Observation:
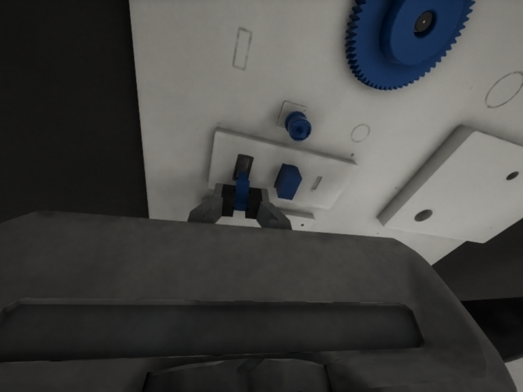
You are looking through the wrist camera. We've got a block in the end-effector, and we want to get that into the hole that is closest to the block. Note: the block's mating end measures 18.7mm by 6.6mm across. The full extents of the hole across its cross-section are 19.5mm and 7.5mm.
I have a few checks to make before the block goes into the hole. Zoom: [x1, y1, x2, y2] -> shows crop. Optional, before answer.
[210, 130, 310, 230]
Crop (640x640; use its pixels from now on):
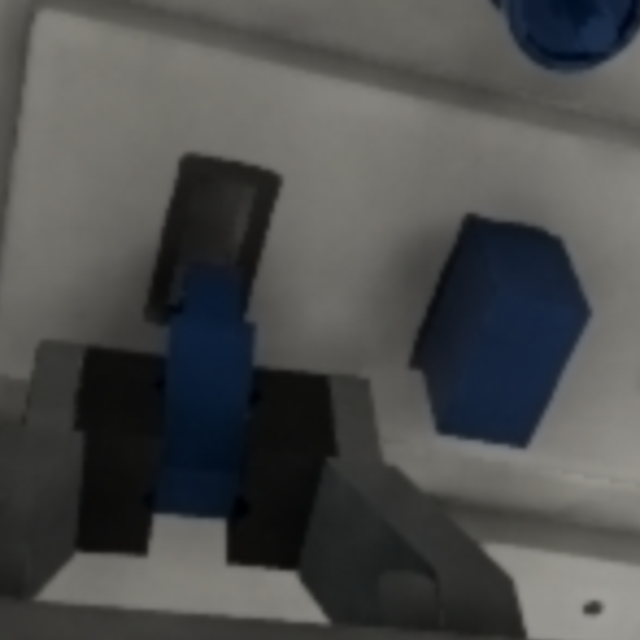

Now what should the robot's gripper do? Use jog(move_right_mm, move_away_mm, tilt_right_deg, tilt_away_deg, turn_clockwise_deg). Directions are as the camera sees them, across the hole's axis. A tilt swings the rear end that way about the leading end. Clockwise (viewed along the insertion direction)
jog(0.6, -7.1, 2, -15, 5)

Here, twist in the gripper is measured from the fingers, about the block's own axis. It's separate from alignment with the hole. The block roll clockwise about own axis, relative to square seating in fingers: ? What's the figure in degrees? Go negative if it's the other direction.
-0.3

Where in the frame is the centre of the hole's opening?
(211, 249)

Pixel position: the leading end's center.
(205, 314)

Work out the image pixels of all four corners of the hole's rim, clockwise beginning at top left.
(197, 173), (259, 186), (223, 319), (165, 307)

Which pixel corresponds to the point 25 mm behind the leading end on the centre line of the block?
(196, 482)

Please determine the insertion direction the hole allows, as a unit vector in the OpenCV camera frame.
[-0.07, -0.63, 0.78]

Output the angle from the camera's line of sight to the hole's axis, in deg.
31.0 degrees

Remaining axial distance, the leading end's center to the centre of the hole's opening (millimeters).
3.8 mm

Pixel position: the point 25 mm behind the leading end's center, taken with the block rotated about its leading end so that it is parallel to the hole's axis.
(203, 443)

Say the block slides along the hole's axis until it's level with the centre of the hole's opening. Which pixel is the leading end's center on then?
(205, 297)

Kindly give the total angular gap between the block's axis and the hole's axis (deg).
15.2 degrees
